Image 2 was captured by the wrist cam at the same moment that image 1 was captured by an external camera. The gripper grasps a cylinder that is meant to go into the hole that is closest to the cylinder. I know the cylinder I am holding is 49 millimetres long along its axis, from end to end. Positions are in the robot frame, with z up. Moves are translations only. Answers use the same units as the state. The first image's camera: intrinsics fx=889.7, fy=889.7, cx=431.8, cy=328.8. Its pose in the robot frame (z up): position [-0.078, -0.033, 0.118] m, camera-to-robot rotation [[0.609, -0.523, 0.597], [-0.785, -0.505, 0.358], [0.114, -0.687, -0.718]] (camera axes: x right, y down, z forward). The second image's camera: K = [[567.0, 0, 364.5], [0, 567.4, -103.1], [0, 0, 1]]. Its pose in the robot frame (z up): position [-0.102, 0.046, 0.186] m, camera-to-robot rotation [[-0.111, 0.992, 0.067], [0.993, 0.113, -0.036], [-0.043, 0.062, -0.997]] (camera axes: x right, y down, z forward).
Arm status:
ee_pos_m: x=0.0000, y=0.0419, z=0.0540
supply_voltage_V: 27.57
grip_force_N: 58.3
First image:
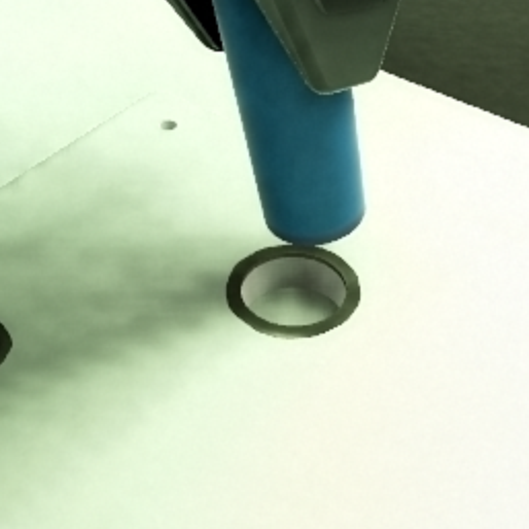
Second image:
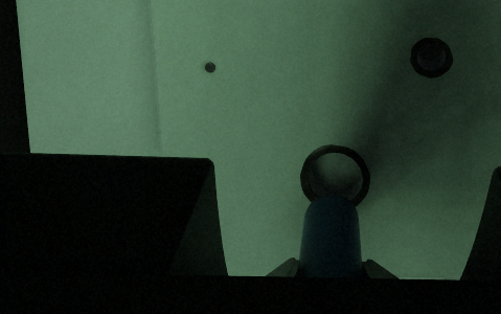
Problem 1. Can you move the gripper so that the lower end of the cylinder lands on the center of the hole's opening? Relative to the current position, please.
x=-0.0054, y=-0.0006, z=-0.0125
